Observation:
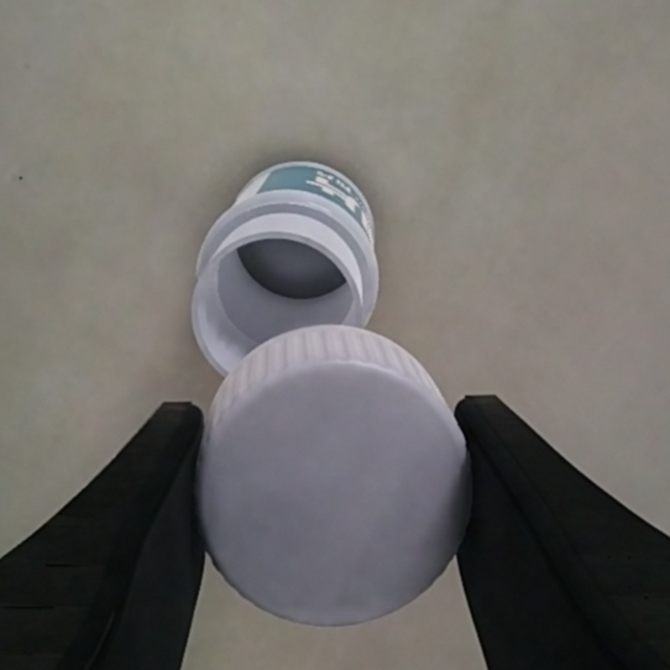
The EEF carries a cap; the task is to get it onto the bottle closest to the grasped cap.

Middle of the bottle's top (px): (276, 315)
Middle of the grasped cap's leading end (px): (327, 443)
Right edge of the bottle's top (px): (361, 329)
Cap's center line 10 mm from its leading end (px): (331, 471)
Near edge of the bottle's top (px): (290, 232)
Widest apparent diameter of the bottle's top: 172 px
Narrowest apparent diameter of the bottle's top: 163 px
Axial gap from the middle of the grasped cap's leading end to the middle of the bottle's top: 3.01 cm
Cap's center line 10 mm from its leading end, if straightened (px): (324, 478)

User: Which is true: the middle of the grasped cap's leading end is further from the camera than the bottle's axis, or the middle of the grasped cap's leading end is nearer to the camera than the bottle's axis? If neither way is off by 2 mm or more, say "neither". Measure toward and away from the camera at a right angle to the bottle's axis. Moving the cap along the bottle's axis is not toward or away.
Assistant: Further

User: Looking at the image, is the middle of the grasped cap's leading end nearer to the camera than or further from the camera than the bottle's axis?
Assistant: Further

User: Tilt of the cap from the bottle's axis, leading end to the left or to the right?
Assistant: Left

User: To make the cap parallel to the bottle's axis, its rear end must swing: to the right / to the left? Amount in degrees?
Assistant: Left, 4.2°

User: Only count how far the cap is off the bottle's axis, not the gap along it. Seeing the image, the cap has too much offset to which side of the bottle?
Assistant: The right

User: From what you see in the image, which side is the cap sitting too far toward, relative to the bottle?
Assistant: The right

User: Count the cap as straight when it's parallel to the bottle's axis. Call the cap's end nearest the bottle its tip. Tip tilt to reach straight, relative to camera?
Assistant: 6.7° toward the camera.

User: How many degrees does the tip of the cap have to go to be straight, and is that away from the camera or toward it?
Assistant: 6.7°, toward the camera
